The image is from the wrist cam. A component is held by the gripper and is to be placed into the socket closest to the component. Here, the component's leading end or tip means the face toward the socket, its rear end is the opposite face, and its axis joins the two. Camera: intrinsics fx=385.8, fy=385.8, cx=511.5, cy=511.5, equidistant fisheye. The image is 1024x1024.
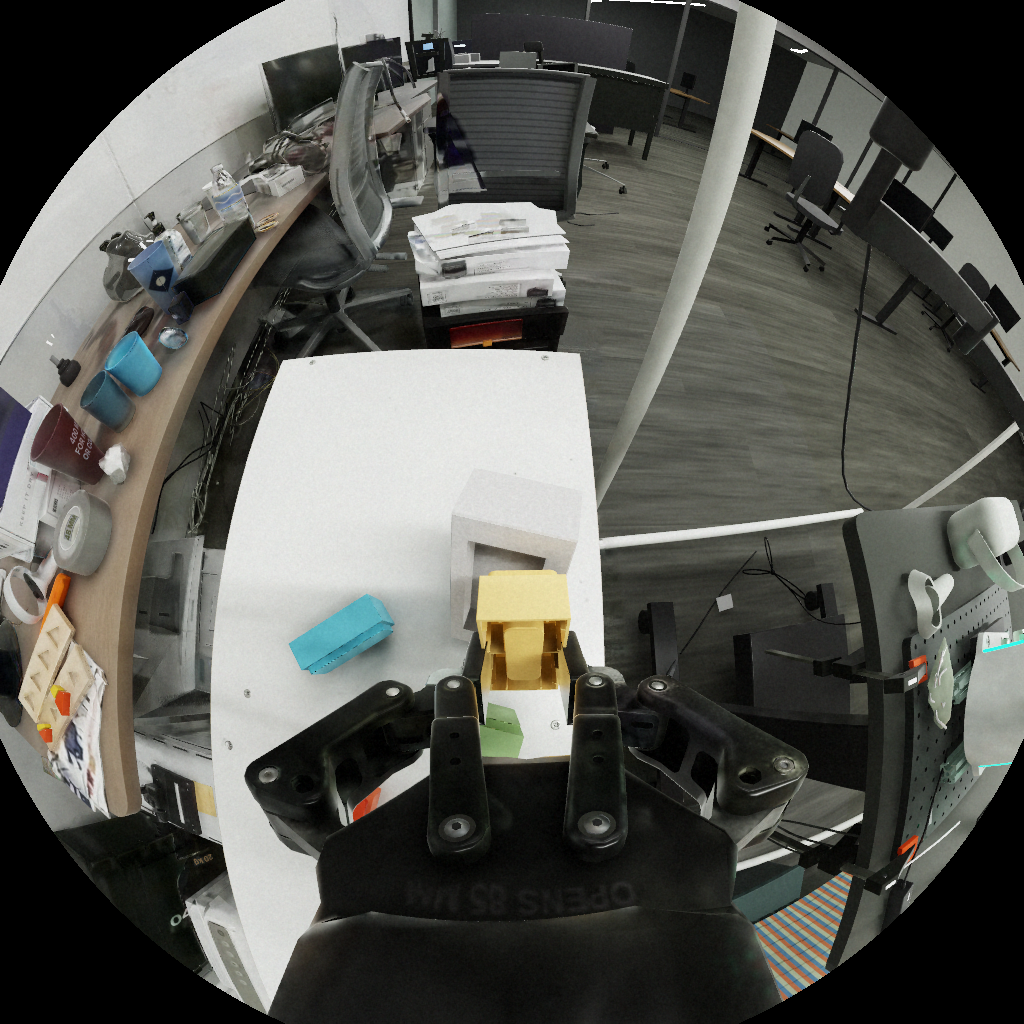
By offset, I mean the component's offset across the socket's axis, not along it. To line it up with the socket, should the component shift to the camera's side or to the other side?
the other side
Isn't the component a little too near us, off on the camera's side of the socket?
Yes
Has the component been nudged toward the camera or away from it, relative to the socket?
Toward it
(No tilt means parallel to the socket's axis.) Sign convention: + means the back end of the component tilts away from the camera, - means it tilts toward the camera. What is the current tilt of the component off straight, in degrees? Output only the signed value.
+2
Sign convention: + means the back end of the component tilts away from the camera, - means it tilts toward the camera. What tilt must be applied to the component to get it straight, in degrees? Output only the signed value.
-2
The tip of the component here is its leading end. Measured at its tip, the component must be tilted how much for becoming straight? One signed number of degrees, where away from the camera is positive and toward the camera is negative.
+2°
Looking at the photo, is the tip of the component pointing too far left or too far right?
It's pointing too far left.
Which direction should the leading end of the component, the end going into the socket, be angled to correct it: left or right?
right
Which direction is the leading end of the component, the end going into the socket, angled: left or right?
left
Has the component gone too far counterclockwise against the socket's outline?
Yes
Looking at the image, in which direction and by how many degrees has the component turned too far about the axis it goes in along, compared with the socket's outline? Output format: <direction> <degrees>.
counterclockwise 8
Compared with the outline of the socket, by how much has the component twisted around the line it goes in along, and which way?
Anticlockwise, 8°.
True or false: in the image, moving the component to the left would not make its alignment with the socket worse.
True
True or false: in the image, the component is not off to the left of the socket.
True
